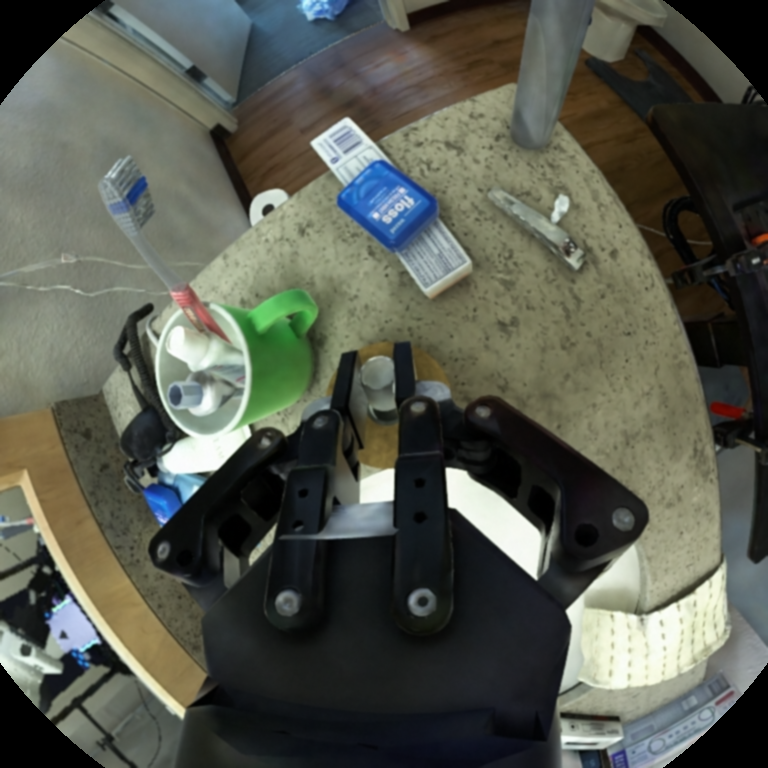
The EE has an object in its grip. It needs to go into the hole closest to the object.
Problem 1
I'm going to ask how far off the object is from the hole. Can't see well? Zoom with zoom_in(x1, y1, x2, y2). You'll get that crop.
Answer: zoom_in(340, 350, 440, 450)
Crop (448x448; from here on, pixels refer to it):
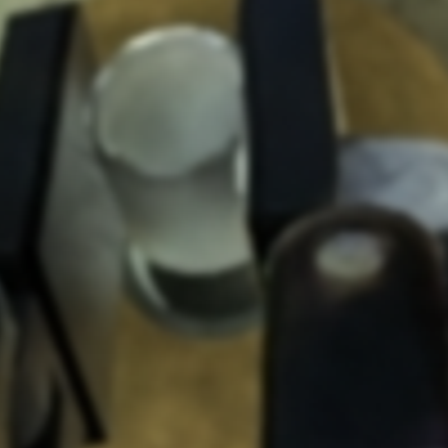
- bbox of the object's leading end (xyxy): [116, 107, 299, 275]
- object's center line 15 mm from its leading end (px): (177, 122)
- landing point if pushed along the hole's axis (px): (236, 233)
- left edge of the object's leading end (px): (116, 194)
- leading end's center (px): (206, 190)
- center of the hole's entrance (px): (212, 238)
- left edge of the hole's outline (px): (129, 240)

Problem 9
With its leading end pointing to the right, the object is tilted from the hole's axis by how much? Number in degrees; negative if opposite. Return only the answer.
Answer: 3.3

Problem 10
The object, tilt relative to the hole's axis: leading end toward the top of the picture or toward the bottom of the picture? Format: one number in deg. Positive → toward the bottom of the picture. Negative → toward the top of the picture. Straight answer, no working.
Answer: 13.7

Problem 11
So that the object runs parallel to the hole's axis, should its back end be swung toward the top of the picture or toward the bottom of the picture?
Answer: down
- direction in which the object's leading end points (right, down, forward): [0.18, 0.43, 0.89]
